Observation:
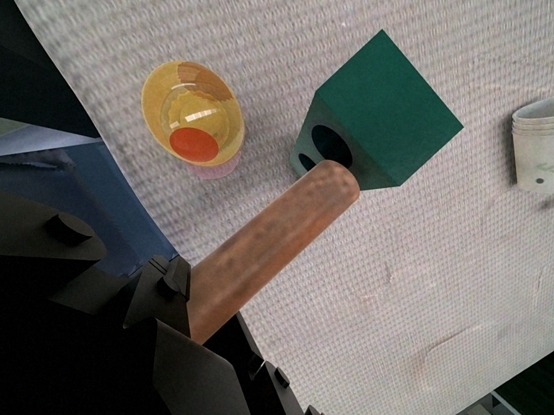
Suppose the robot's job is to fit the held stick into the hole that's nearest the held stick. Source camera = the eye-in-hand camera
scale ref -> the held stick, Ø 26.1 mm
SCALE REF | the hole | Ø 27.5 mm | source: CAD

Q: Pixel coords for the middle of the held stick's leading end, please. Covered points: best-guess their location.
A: (337, 181)
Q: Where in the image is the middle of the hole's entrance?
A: (330, 148)
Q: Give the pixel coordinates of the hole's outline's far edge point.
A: (323, 157)
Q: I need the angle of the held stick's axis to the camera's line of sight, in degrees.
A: 59°
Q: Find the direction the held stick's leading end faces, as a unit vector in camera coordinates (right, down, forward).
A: [0.75, -0.64, 0.16]
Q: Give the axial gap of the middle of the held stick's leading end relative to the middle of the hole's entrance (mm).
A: 9.5 mm
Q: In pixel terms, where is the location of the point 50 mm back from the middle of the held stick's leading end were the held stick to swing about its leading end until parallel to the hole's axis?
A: (264, 248)
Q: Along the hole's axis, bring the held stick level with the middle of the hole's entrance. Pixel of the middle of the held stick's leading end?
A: (351, 168)
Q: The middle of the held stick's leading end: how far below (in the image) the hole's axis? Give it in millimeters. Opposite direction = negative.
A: 14.6
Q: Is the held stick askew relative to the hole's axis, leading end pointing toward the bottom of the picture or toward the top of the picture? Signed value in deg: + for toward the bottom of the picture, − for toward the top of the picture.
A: 2
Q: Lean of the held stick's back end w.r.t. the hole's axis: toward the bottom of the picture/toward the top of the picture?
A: up
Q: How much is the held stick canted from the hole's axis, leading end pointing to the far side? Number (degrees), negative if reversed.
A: 10
